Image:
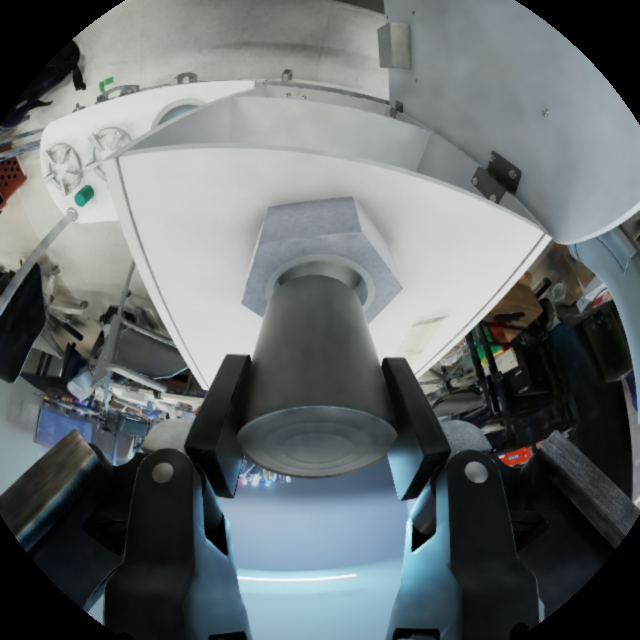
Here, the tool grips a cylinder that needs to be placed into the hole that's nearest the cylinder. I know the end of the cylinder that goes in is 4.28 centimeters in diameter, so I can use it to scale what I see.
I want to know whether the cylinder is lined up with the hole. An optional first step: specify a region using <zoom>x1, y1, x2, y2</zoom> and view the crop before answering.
<zoom>180, 250, 470, 540</zoom>
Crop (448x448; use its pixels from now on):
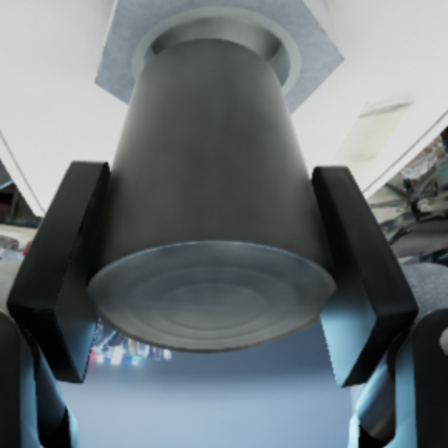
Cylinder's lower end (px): (207, 104)
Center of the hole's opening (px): (216, 72)
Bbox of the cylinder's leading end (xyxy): [132, 36, 281, 159]
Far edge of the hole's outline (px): (216, 114)
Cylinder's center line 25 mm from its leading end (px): (208, 166)
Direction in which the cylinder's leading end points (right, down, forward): [-0.03, -0.58, 0.81]
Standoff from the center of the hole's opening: 11 mm
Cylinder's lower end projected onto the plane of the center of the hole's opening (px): (207, 74)
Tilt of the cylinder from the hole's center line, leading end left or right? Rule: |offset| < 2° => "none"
none
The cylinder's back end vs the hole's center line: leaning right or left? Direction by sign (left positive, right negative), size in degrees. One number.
-0.7
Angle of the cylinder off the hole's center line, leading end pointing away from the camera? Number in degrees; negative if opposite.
19.1
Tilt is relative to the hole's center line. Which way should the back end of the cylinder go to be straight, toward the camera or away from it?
Away from the camera, by 19.1°.
